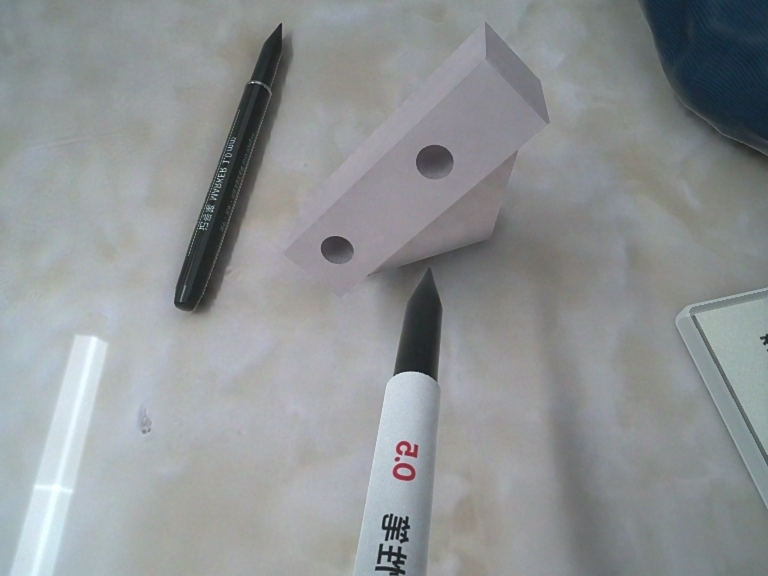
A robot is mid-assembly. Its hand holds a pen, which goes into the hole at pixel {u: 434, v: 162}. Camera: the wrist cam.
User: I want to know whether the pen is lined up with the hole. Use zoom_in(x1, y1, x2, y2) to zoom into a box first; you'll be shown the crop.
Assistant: zoom_in(290, 100, 560, 370)
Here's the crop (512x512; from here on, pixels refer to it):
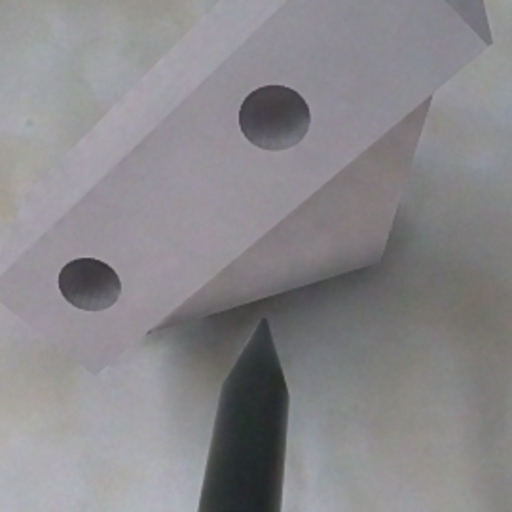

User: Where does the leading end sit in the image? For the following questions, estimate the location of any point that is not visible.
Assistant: (264, 317)

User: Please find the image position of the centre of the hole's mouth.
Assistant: (274, 118)

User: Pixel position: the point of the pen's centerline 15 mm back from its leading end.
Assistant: (254, 393)

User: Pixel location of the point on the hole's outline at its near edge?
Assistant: (278, 84)

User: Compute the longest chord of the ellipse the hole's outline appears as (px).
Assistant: 72 px

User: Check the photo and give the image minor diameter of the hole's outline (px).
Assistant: 66 px

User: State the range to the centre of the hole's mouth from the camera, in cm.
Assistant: 15.4 cm

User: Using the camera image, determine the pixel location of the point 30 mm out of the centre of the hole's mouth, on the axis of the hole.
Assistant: (258, 244)

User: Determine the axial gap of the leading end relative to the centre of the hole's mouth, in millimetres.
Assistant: 18.0 mm

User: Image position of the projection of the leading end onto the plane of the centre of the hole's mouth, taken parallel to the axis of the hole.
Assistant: (272, 241)

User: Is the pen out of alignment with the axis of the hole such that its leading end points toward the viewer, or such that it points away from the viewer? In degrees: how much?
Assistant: 0°

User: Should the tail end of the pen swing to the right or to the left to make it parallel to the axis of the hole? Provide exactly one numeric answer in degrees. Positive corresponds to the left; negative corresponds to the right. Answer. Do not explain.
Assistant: -1

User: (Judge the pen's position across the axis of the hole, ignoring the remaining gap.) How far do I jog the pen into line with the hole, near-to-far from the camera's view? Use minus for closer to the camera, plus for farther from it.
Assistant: -17.8 mm

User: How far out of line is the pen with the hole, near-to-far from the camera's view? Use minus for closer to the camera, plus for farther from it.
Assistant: +17.8 mm
